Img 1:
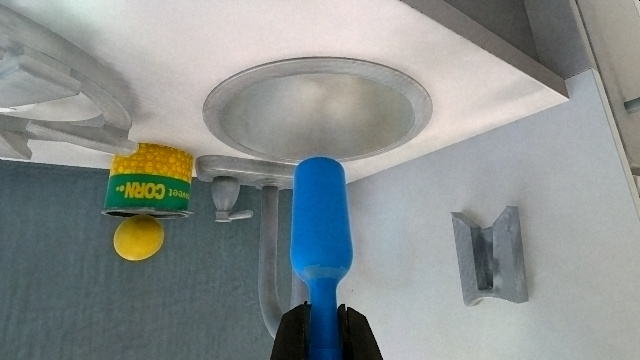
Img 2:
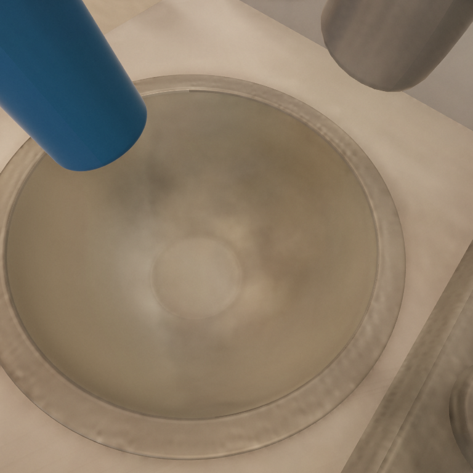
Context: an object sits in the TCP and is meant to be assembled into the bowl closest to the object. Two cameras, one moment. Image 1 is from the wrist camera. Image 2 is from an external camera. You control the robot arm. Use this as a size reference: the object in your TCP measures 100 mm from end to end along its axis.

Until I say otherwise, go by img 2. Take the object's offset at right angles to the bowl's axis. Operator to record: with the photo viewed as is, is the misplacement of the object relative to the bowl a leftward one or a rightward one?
Leftward
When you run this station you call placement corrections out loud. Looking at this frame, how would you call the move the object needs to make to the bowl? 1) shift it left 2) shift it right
2
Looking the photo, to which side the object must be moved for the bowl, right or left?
Right
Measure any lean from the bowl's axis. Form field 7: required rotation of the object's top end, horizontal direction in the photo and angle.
Right, 20°
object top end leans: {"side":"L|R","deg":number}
{"side":"L","deg":20}
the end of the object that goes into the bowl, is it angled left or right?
right
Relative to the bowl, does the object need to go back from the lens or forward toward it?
Forward toward the lens, 11.5 mm.
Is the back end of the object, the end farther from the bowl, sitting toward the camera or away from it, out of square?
Away from it
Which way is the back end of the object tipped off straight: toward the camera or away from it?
The back end is tipped away from the camera.
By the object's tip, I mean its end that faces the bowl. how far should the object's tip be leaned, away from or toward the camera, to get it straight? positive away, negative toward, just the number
+9°
